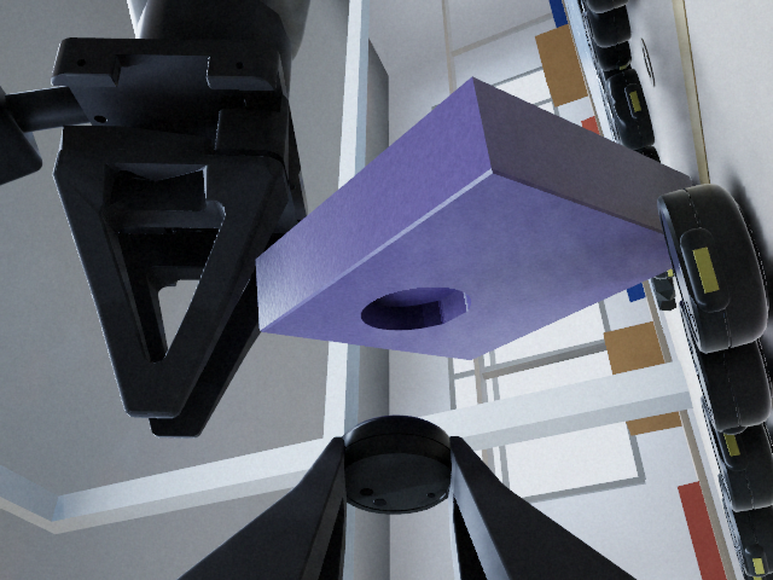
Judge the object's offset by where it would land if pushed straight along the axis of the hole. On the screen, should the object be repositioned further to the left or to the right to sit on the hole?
It should be repositioned further to the right.
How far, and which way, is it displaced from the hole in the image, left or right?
10 mm left
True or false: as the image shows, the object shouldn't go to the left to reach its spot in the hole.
True
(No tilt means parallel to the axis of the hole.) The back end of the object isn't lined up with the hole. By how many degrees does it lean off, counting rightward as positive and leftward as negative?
-4.4°
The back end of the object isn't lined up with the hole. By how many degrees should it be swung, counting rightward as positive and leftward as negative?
+4.4°
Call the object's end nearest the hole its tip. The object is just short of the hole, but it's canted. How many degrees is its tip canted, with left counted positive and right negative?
-4.4°
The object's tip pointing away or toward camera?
away
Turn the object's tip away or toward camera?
toward
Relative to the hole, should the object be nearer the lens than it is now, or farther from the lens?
Farther
